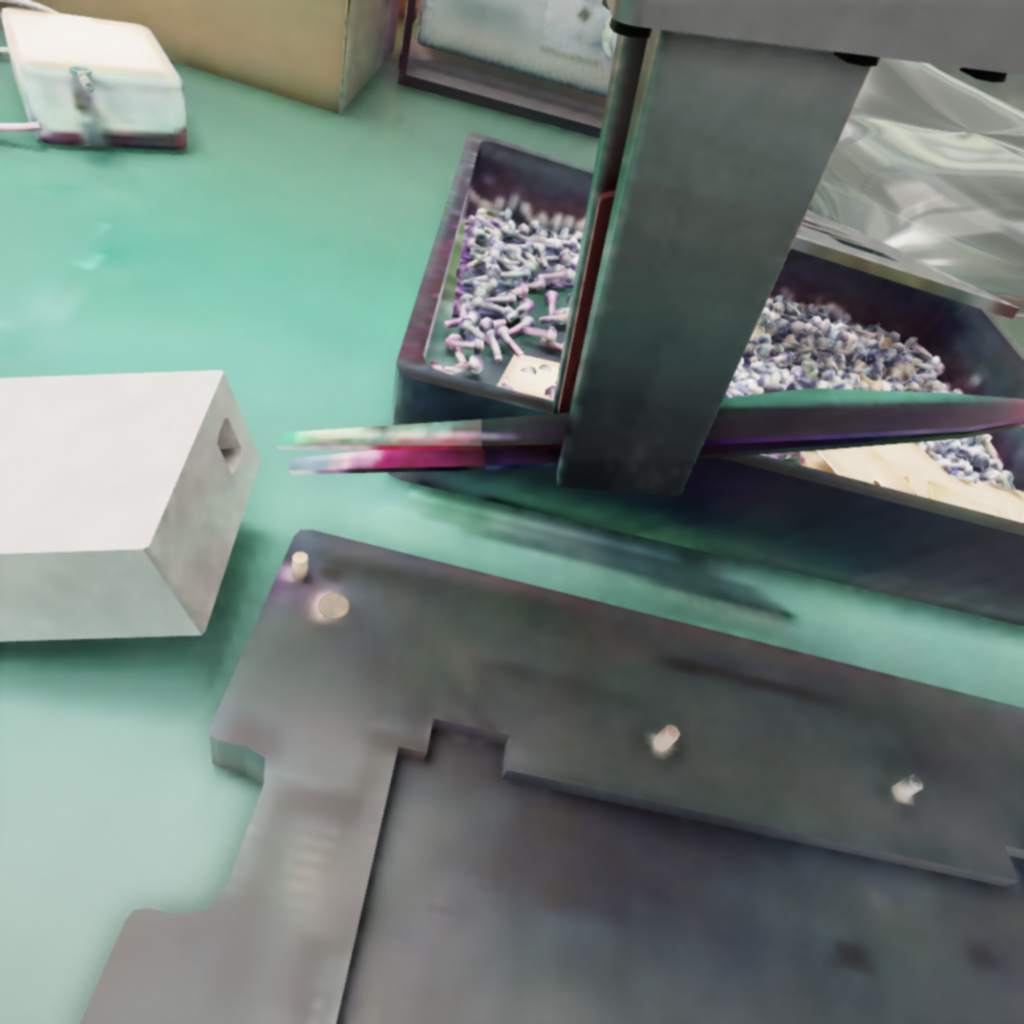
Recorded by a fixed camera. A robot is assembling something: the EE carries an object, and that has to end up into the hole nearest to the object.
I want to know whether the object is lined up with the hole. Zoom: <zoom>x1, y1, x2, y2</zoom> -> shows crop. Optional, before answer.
<zoom>160, 300, 480, 620</zoom>
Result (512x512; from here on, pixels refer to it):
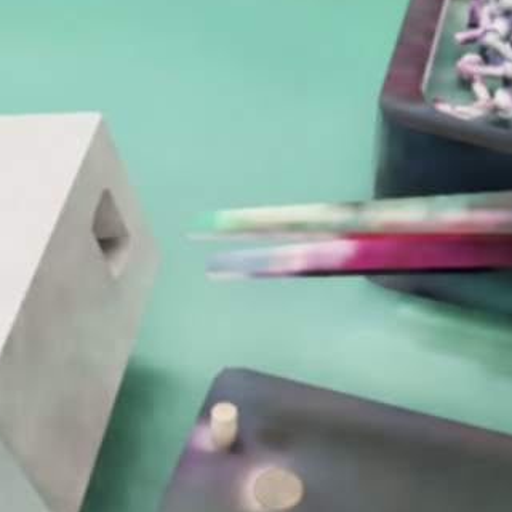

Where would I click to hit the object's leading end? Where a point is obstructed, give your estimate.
(198, 246)

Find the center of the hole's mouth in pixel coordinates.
(111, 233)

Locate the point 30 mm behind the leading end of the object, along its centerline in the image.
(454, 232)

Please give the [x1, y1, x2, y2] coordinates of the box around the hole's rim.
[89, 182, 132, 283]

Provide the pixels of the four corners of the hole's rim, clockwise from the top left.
(106, 182), (132, 241), (117, 283), (89, 225)

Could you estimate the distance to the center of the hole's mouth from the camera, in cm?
14.6 cm

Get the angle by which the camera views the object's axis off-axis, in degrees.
71°

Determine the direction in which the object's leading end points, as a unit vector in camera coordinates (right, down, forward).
[-1.00, 0.05, 0.03]

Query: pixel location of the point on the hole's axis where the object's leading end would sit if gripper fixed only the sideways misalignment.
(211, 230)

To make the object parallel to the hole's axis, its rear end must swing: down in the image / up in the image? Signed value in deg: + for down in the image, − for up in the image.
1

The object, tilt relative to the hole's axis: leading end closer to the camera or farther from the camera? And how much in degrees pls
farther, 1°

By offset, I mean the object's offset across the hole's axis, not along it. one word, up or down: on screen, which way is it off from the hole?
down

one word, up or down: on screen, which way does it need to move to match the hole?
up

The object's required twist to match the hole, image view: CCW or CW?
CW

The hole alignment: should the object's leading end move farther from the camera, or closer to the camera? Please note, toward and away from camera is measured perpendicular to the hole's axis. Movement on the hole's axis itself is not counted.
farther

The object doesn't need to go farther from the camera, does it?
Yes, it does.
